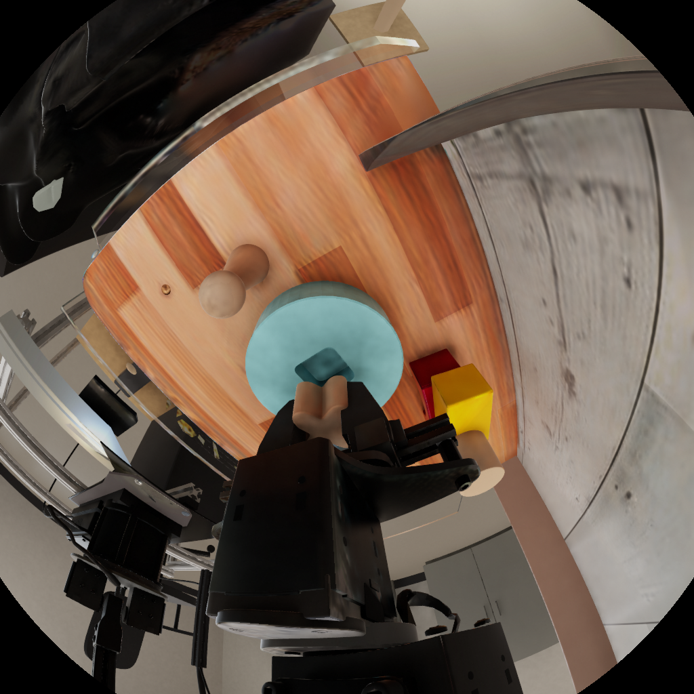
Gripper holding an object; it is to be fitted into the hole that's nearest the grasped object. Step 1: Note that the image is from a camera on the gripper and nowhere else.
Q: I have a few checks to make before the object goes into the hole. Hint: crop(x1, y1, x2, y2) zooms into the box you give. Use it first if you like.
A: crop(260, 340, 420, 500)
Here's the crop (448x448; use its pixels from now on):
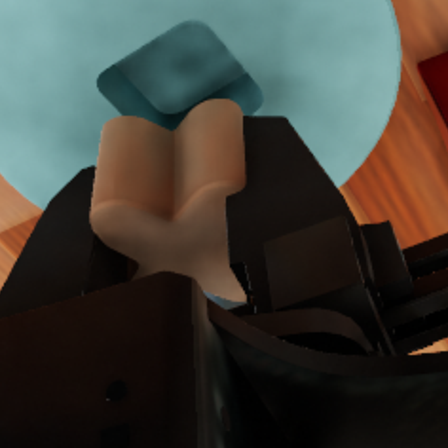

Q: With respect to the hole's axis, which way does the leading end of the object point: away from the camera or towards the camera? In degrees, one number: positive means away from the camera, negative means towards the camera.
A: 5

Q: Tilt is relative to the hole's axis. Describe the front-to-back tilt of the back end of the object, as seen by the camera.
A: Leaning toward the camera

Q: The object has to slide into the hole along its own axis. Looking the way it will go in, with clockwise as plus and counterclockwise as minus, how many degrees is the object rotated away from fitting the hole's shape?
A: +23°

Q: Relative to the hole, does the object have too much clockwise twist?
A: Yes.

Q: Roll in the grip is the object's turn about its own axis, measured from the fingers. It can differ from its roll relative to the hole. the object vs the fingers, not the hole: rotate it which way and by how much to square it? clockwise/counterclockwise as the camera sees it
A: counterclockwise, 10°

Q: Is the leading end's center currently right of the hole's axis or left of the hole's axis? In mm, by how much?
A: 0.5 mm left

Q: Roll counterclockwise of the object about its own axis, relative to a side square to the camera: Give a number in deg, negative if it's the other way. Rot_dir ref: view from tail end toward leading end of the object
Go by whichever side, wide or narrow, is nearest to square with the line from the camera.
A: 13

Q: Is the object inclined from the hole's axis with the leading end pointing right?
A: Yes

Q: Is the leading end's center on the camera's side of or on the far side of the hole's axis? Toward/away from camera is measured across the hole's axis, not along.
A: Far side

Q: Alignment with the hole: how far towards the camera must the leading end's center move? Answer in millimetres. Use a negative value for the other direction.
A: 2.8

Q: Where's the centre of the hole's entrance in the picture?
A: (181,91)

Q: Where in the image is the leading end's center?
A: (183,165)

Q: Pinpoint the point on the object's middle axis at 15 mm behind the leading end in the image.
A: (184,217)

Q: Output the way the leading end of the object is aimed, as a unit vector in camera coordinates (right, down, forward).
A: [-0.07, -0.43, 0.90]

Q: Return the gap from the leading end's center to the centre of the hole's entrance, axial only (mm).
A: 19.8

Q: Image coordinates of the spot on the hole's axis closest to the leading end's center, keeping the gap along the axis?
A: (185,154)

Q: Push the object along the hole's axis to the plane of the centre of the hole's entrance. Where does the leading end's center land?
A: (179,103)
